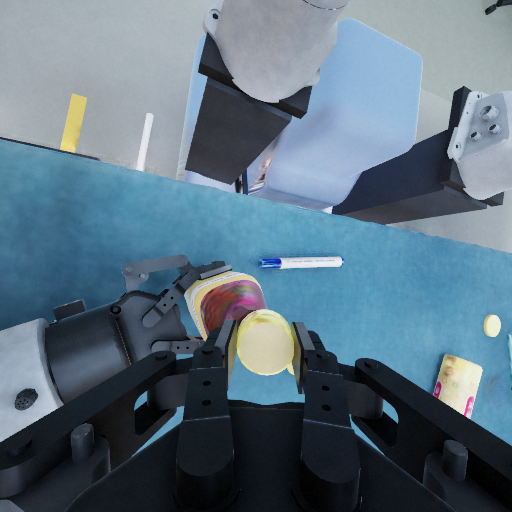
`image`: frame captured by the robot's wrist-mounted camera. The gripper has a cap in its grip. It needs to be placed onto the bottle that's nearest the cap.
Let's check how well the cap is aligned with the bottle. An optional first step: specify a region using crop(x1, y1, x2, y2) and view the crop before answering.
crop(200, 290, 300, 390)
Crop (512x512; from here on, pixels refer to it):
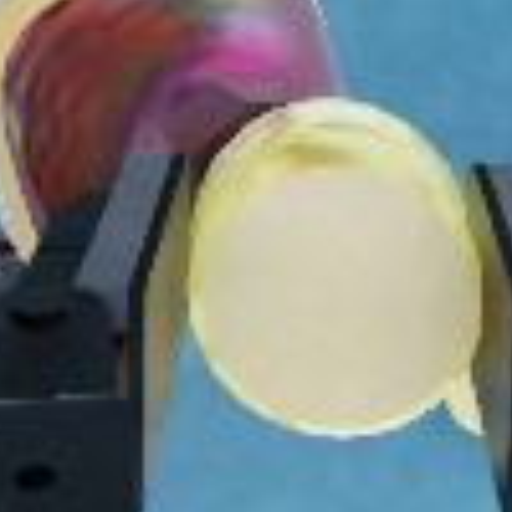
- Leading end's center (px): [329, 233]
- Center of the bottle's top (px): [279, 200]
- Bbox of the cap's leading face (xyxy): [192, 98, 465, 367]
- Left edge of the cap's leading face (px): [192, 232]
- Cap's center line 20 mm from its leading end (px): [331, 288]
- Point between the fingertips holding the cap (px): [326, 260]
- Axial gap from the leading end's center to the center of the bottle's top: 16 mm
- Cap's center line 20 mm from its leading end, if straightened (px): [396, 283]
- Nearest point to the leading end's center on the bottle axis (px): [323, 233]
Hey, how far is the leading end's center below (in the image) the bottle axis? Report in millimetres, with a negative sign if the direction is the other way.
0
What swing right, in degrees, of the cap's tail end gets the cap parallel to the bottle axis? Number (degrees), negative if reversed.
21
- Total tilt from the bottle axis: 21°
